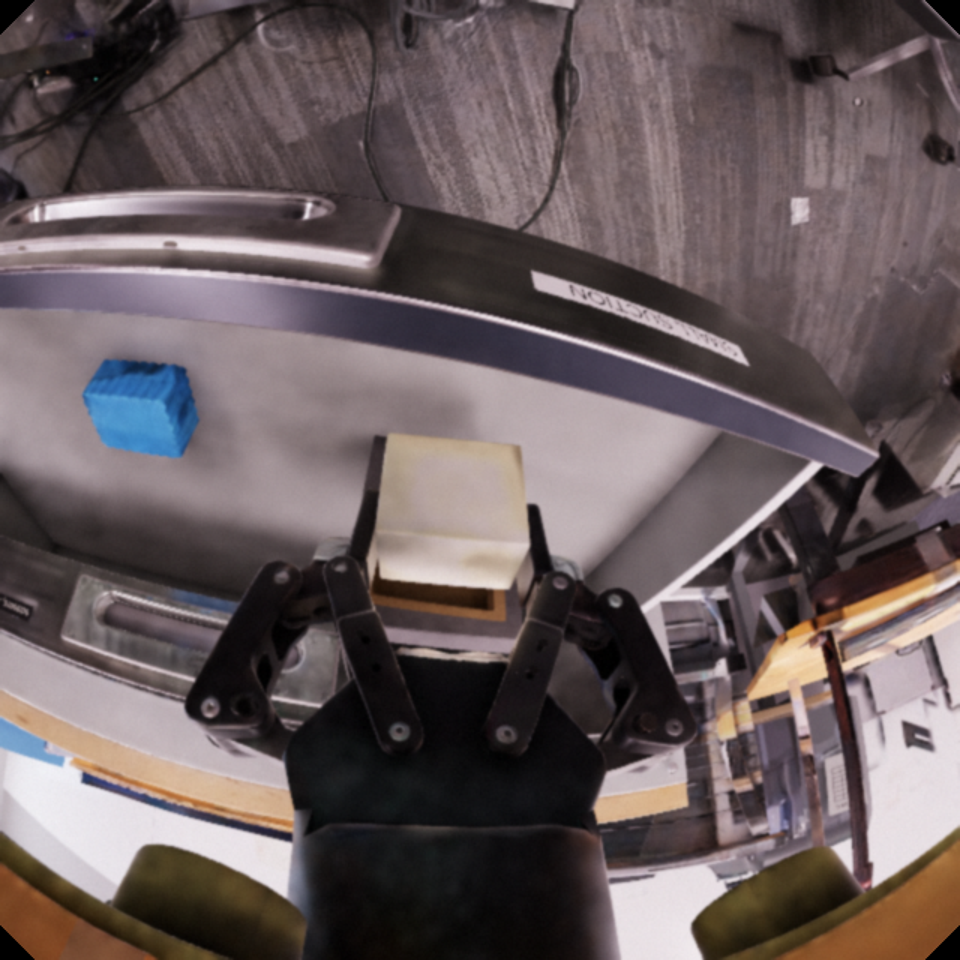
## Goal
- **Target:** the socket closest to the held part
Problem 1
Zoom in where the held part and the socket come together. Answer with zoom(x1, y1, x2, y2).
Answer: zoom(310, 440, 510, 640)
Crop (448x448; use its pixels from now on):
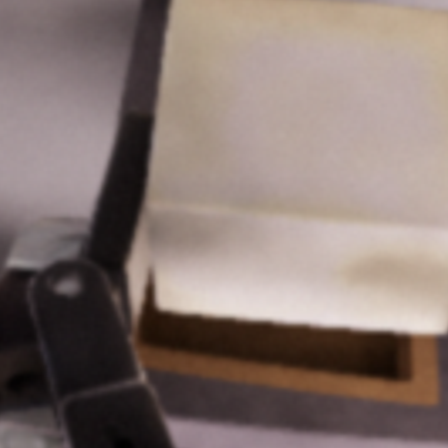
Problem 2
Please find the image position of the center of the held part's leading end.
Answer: (305, 218)
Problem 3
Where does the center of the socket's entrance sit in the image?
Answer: (281, 262)
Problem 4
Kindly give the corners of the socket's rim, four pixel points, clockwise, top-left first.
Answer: (162, 147), (409, 185), (412, 382), (134, 348)
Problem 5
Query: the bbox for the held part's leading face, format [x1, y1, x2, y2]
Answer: [151, 108, 446, 336]
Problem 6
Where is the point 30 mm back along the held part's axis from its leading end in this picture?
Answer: (320, 134)
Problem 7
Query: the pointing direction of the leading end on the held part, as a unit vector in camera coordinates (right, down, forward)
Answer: [-0.15, 0.58, 0.80]
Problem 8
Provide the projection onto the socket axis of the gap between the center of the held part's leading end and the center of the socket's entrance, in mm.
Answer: 23.1 mm
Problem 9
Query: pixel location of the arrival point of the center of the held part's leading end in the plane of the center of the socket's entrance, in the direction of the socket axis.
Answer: (282, 272)
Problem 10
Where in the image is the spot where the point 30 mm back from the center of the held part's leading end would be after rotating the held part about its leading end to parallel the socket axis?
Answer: (342, 129)
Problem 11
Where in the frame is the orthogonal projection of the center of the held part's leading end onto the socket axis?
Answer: (304, 207)
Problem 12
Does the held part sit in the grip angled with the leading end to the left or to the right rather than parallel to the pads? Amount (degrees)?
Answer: 0°
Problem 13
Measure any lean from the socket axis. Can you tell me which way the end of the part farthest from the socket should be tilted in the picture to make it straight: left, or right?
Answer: Right
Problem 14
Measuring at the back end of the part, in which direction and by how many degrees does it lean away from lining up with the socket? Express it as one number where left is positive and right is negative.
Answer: +6°
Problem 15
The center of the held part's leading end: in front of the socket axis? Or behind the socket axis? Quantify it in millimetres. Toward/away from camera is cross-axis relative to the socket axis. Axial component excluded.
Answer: In front, 2.3 mm
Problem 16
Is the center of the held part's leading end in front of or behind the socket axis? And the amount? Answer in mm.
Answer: In front, 2.3 mm
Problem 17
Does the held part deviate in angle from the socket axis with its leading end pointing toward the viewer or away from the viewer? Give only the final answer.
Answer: Away
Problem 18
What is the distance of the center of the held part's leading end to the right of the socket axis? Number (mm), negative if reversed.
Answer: 1.0
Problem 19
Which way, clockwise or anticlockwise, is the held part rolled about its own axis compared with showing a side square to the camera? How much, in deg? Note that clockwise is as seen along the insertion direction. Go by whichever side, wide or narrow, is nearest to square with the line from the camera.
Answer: Anticlockwise, 7°
